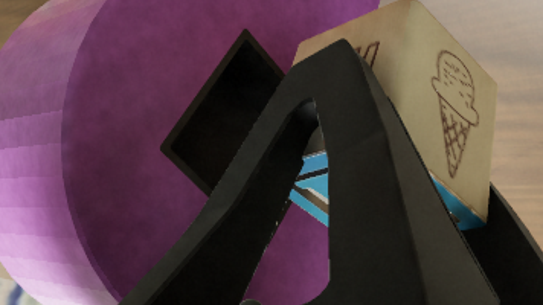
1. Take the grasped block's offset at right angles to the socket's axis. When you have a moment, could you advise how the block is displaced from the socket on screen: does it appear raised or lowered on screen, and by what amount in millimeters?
Lowered, 2.8 mm
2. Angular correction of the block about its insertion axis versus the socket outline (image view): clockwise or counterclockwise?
clockwise
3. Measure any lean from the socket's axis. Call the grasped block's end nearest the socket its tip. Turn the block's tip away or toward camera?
away
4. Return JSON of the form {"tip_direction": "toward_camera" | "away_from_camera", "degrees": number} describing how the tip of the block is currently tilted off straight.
{"tip_direction": "toward_camera", "degrees": 3}
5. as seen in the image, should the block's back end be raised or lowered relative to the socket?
it should be lowered.
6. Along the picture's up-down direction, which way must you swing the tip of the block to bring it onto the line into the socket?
Upward
